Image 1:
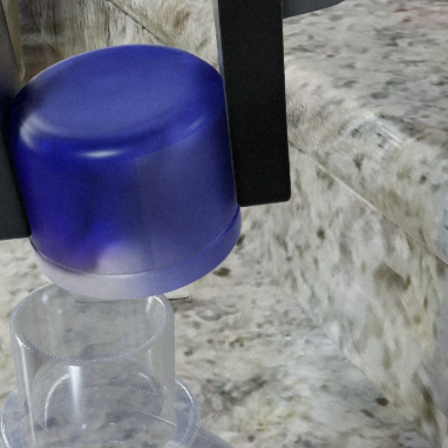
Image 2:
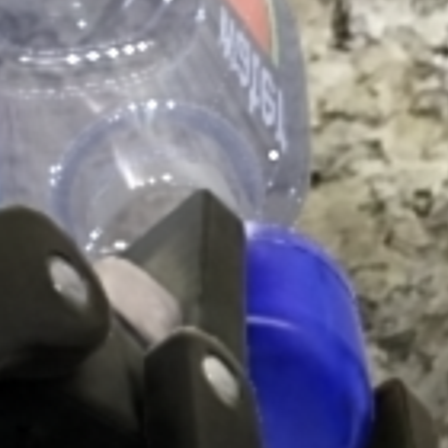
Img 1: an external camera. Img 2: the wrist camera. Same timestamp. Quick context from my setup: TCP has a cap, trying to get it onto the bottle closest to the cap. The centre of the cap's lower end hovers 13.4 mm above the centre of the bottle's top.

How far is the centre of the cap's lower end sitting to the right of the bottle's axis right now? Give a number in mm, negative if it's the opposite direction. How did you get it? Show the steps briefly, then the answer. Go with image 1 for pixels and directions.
Leading end at (135, 231), bottle at (91, 317)
Gap along the axis ≈ 13.4 mm
Pushed straight on, it lands at (138, 307)
Its miss has a component of 47.8 px to the right
Scale that way ≈ 6.52 px/mm
Offset = 47.8 / 6.52 = 7.3 mm
Answer: 7.3
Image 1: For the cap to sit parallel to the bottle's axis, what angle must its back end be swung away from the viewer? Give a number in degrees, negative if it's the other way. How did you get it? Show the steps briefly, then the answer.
If it were straight, the cap would be seen about 61° from end-on
It's seen about 53° from end-on
Its back end leans 61 - 53 = 8° toward the viewer, so its leading end points away from the viewer
Answer: 8
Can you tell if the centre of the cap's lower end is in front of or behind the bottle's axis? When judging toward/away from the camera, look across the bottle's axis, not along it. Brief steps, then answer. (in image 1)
Image 1: leading end at (135, 231), bottle at (91, 317)
Image 2: leading end at (241, 327), bottle at (176, 259)
Let g be the gap along the axis, d the offset away from image 1's camera, and s the offset to the right in image 1
s ≈ 7.3 mm
In image 1 it looks 12.0 mm out along the axis: 0.83 g + 0.56 d - 0.02 s = 12.0
In image 2 it looks 5.1 mm across the axis (right is positive): 0.89 d + 0.47 s = 5.1
Solving: g = 13.4 mm, d = 1.9 mm
Answer: Behind
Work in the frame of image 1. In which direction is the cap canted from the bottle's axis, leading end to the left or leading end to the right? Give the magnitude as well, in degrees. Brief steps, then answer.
Leading end at (135, 231)
20 mm back along its center line: (114, 111)
If it were straight, that would be at (130, 101)
The difference has a component of 16.3 px to the left
At about 7.47 px/mm, that's 16.3 / 7.47 = 2.2 mm
Its back end leans asin(2.2 / 20) = 6° that way, so its leading end points to the right
Answer: Right, 6°
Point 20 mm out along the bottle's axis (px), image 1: (82, 199)
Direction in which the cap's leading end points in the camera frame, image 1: [0.18, 0.74, 0.64]
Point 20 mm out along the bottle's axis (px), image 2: (201, 330)
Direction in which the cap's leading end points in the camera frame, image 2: [-0.04, -0.34, 0.94]
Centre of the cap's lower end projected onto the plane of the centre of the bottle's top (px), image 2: (222, 281)
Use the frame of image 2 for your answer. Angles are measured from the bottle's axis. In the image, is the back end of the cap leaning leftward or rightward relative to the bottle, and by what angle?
Leftward, 10°
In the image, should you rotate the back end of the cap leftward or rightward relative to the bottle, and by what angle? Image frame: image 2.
Rightward, 10°
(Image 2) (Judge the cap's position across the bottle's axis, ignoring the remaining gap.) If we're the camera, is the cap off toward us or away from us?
away from us
